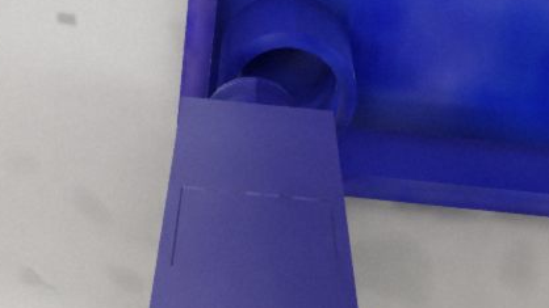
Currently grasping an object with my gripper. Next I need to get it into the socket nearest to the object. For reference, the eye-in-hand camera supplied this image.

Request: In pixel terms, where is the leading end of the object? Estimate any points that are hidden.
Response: (251, 118)
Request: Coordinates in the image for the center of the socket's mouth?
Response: (286, 96)
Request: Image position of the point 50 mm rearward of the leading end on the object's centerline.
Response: (248, 232)
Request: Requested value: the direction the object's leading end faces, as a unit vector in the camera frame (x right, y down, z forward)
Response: [0.02, -0.41, 0.91]
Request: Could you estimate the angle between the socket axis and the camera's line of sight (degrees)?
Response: 26 degrees
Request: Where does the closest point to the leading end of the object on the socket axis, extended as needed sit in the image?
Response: (287, 128)
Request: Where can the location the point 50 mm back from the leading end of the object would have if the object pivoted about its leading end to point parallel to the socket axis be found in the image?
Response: (247, 241)
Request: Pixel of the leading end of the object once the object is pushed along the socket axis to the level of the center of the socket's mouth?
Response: (252, 86)
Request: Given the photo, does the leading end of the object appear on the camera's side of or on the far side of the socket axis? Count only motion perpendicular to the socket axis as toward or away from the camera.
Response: Camera's side
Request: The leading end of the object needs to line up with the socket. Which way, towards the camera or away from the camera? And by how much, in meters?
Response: Away, 0.0026 m
